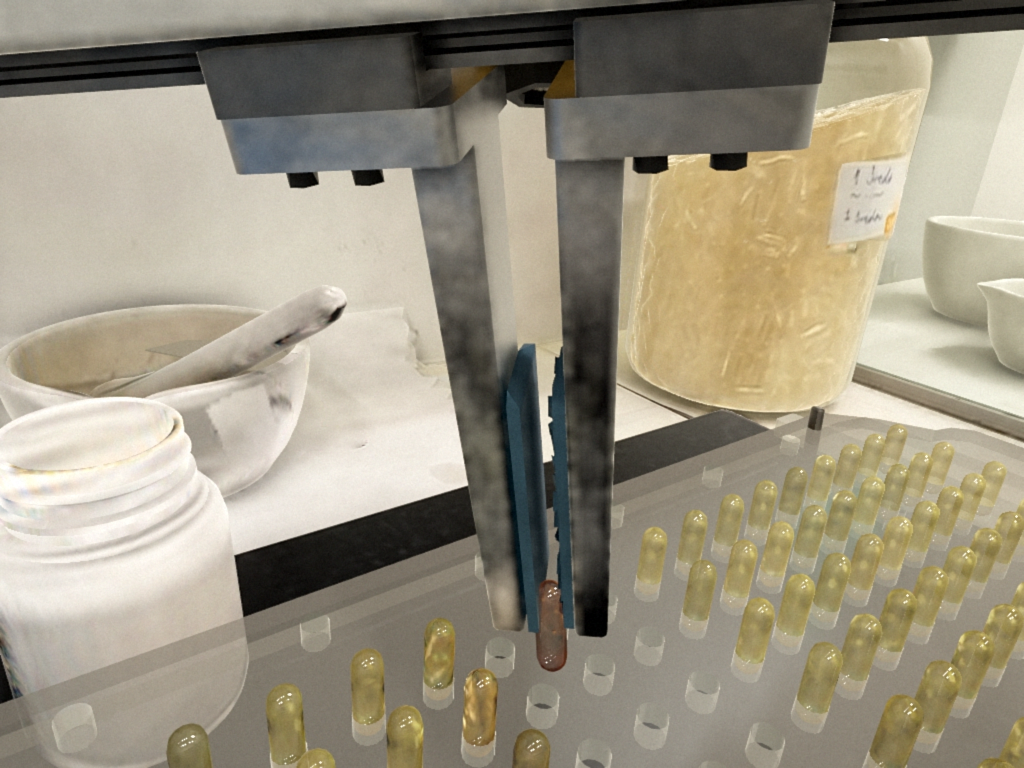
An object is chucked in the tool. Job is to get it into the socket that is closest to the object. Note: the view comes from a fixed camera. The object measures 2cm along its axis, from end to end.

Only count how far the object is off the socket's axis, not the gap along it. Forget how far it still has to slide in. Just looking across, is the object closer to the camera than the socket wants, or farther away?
farther away

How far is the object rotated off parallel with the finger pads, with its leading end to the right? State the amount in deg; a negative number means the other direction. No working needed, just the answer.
1

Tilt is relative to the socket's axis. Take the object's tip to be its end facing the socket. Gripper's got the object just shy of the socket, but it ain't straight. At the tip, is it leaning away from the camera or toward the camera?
Toward

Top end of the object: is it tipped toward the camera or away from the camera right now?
away

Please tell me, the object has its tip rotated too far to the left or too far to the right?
Too far to the right.

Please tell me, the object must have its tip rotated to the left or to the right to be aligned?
To the left.

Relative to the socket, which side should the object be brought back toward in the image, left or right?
Left

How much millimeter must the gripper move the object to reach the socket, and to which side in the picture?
1 mm to the left
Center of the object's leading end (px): [552, 668]
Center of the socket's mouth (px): [543, 696]
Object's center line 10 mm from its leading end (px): [550, 625]
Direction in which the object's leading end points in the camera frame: [0.05, 0.96, 0.27]
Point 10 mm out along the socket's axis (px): [547, 657]
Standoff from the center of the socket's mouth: 7 mm
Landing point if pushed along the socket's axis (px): [550, 693]
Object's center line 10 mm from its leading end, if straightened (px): [556, 628]
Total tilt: 9°
